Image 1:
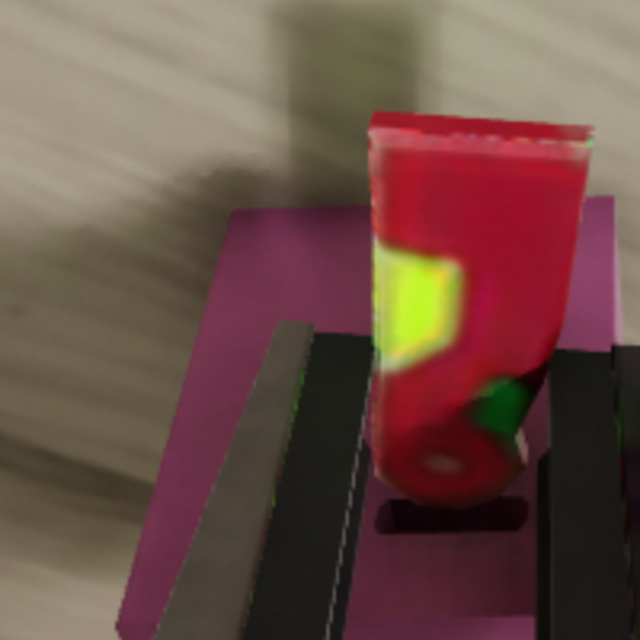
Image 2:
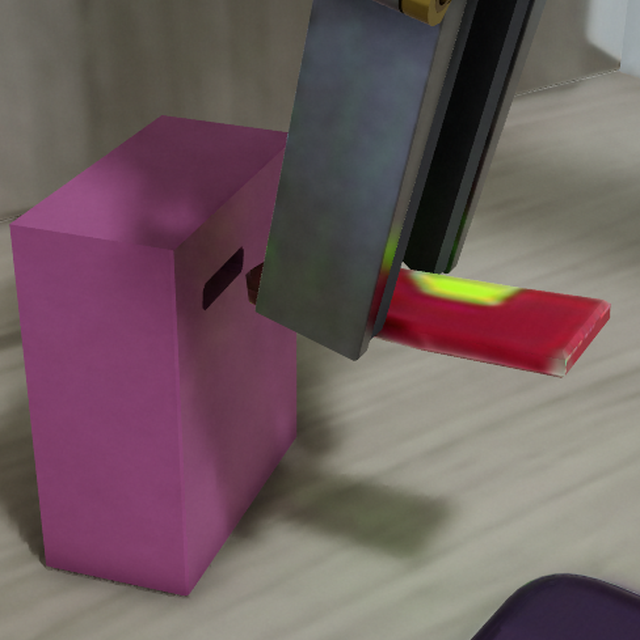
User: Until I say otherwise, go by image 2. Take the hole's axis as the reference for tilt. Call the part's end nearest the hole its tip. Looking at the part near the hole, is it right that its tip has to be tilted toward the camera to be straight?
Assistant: Yes

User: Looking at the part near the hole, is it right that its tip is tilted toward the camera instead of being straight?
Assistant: No

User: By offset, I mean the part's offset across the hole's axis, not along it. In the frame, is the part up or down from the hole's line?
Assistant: It's up from the line in the frame.

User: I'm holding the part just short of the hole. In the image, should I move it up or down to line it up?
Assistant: down

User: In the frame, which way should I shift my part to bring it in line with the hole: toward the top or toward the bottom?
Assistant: bottom

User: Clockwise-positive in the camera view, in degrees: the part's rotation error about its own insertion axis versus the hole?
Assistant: -2°

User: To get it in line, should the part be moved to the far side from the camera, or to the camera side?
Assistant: To the far side from the camera, 0.8 mm.
